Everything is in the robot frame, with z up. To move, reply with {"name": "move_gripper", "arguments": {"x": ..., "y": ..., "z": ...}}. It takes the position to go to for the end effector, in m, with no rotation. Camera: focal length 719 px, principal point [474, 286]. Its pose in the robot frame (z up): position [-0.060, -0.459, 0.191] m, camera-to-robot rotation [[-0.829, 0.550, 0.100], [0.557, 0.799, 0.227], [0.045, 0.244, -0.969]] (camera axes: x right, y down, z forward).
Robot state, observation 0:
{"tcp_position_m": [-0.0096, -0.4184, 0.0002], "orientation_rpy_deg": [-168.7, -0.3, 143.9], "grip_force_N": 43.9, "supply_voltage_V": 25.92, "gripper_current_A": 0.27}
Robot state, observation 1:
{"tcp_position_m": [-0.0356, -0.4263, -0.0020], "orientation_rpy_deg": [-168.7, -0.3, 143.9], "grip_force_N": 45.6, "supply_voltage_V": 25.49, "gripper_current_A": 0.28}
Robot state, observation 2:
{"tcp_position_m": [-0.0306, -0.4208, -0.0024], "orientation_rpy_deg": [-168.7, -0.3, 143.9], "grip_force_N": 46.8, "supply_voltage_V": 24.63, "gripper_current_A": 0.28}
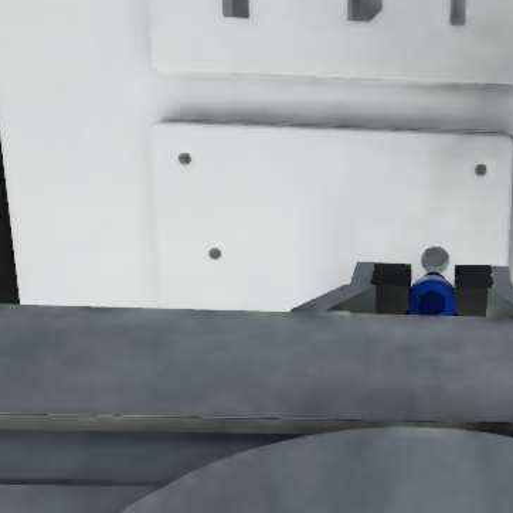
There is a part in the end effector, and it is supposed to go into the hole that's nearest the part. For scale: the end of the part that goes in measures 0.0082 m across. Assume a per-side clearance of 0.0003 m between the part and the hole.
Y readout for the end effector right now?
-0.4208
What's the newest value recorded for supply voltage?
24.63 V
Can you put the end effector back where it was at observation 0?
{"name": "move_gripper", "arguments": {"x": -0.0096, "y": -0.4184, "z": 0.0002}}
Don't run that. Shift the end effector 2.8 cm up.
{"name": "move_gripper", "arguments": {"x": -0.0306, "y": -0.4208, "z": 0.0256}}
